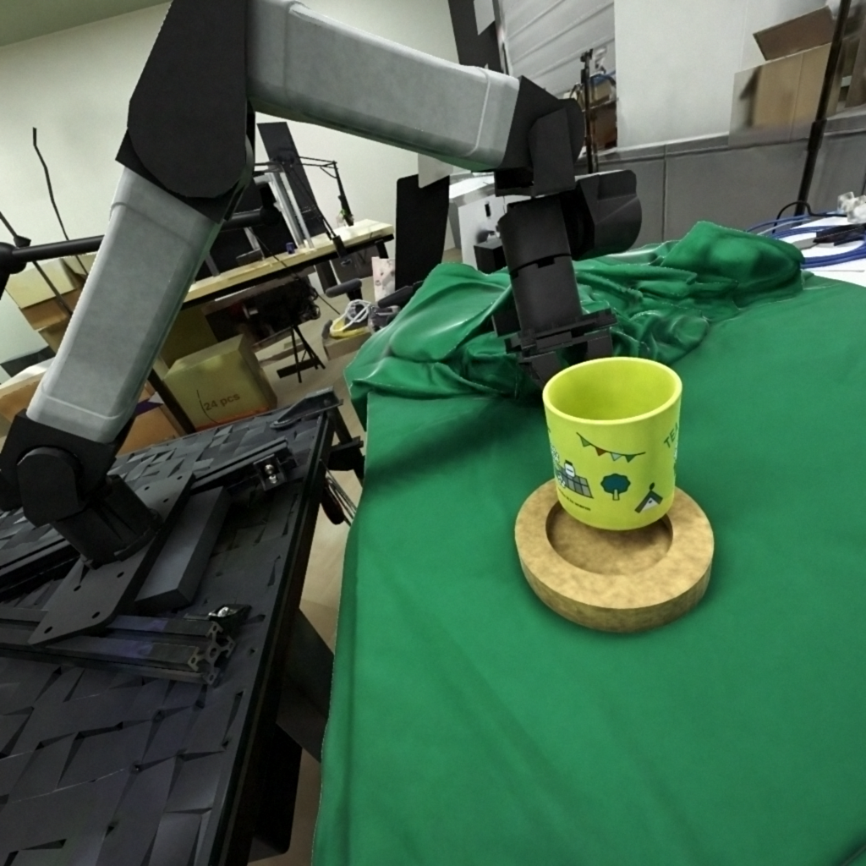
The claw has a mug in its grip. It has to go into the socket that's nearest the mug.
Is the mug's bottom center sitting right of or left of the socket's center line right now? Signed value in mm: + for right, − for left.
6

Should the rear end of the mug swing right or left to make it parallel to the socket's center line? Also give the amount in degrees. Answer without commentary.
0.1° left

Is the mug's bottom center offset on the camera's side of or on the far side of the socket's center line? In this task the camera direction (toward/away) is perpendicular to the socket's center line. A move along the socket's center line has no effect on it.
Far side

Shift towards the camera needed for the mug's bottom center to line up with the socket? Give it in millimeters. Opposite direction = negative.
25
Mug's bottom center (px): (612, 491)
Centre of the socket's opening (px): (605, 525)
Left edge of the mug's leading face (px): (558, 491)
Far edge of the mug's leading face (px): (610, 458)
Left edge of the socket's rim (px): (545, 524)
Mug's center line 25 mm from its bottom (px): (611, 467)
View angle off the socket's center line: 42.3°
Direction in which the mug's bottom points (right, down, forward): [0.26, 0.81, 0.53]
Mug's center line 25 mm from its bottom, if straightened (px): (611, 467)
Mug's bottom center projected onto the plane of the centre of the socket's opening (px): (613, 502)
